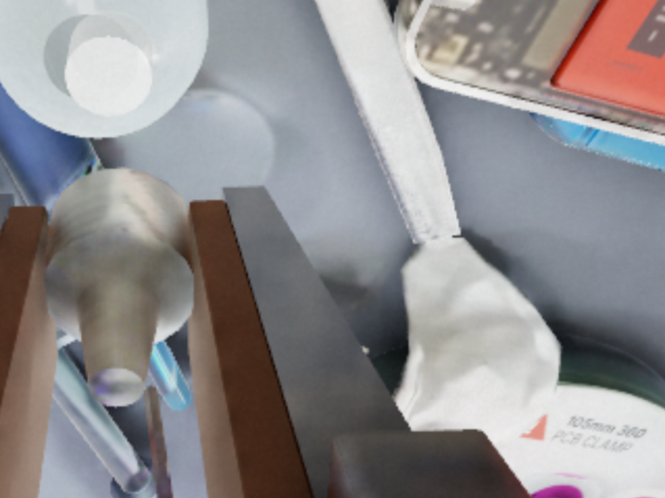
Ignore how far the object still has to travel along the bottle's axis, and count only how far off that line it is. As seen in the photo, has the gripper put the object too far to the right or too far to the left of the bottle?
It has put it too far to the right.

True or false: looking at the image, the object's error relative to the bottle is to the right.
True
